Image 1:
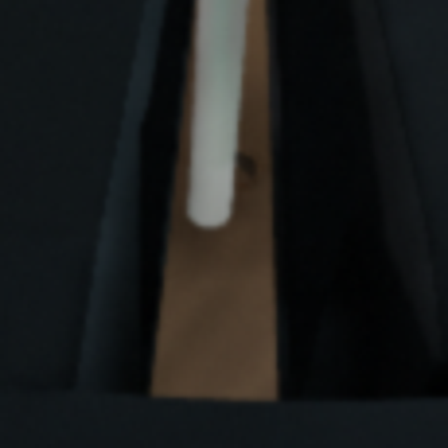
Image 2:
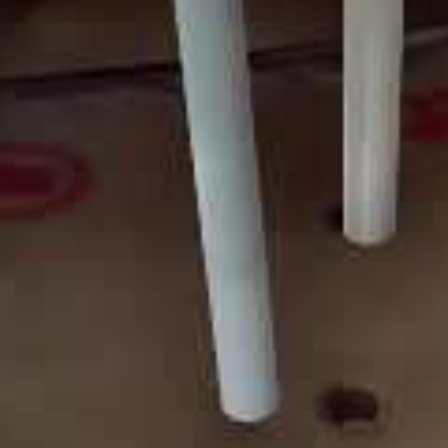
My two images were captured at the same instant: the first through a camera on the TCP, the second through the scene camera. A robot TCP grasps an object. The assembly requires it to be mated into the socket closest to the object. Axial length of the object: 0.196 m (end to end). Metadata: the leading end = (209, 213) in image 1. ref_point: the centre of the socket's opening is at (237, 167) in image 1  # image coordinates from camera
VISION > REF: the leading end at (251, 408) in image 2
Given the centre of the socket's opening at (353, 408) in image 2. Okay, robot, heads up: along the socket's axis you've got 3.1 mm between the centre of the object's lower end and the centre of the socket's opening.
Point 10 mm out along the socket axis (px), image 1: (250, 133)
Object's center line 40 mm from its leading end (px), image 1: (221, 15)
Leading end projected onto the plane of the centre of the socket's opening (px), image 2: (254, 432)
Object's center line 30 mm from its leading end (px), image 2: (217, 92)

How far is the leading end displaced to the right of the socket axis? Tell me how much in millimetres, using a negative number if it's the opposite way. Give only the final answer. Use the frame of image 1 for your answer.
-1.1

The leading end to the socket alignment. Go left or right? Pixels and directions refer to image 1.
Right

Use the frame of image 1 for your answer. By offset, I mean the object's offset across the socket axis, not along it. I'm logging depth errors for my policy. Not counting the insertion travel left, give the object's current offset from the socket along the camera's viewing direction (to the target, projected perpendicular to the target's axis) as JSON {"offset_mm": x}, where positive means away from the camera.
{"offset_mm": -8.5}

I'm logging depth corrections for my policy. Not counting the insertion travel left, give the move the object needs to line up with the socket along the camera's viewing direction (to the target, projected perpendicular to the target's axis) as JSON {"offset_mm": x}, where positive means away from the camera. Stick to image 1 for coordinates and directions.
{"offset_mm": 8.5}
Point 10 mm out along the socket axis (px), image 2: (345, 327)
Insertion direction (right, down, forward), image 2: [0.06, 0.68, 0.73]
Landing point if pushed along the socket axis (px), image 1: (205, 223)
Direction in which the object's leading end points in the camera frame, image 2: [0.04, 0.79, 0.62]

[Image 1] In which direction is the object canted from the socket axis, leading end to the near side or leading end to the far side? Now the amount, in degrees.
Near side, 4 deg

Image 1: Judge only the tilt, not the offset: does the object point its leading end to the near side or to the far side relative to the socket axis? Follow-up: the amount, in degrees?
Near side, 4 deg

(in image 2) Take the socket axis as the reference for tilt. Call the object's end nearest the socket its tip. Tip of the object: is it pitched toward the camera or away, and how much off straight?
Toward, 9°

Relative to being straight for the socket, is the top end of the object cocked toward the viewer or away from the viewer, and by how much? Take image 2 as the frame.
Away from the viewer, 9°
